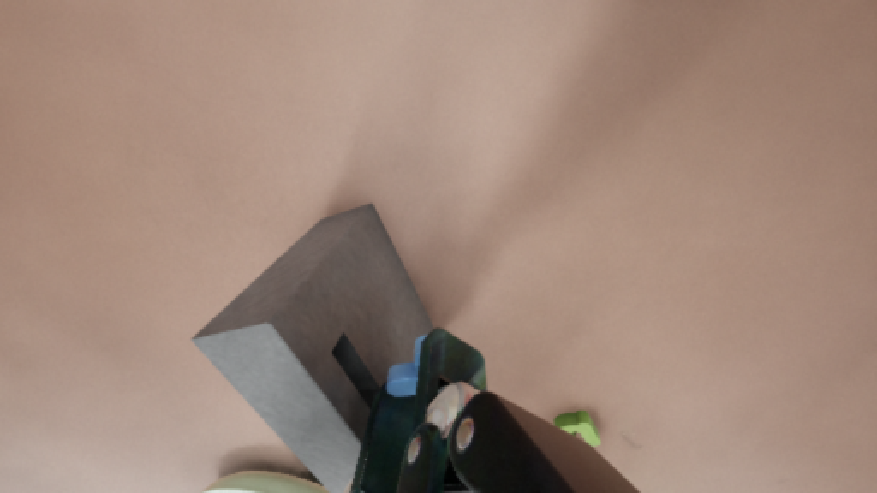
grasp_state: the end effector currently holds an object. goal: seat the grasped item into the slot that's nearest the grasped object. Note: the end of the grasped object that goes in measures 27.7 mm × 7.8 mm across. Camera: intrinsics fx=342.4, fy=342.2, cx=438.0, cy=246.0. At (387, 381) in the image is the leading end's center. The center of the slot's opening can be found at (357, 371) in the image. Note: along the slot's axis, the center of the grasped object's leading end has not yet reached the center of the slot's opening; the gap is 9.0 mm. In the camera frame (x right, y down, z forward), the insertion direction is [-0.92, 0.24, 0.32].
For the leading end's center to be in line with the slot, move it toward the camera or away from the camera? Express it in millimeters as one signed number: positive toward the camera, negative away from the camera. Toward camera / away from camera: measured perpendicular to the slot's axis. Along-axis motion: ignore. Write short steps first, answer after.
Leading end at (387, 381), slot at (357, 371)
Gap along the axis ≈ 9.0 mm
Pushed straight in, it lands at (366, 384)
Its miss has a component of 8.1 px away from the camera
Scale that way ≈ 1.61 px/mm
Offset = 8.1 / 1.61 = 5.0 mm
Final answer: +5.0

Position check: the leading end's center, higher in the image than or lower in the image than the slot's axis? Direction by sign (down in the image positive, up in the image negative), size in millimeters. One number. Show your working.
Leading end at (387, 381), slot at (357, 371)
Gap along the axis ≈ 9.0 mm
Pushed straight in, it lands at (366, 384)
Its miss has a component of 13.7 px down in the image
Scale that way ≈ 2.95 px/mm
Offset = 13.7 / 2.95 = 4.6 mm
Final answer: +4.6

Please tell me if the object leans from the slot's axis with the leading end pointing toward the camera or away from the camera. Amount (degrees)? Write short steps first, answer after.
Leading end at (387, 381)
10 mm back along its center line: (415, 377)
If it were straight, that would be at (412, 378)
The difference has a component of 3.5 px away from the camera
At about 1.27 px/mm, that's 3.5 / 1.27 = 2.8 mm
Its rear end leans asin(2.8 / 10) = 16° that way, so its leading end points toward the camera
Final answer: toward, 16°

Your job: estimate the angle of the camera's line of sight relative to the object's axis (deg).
76°

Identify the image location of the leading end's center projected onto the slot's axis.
(379, 368)
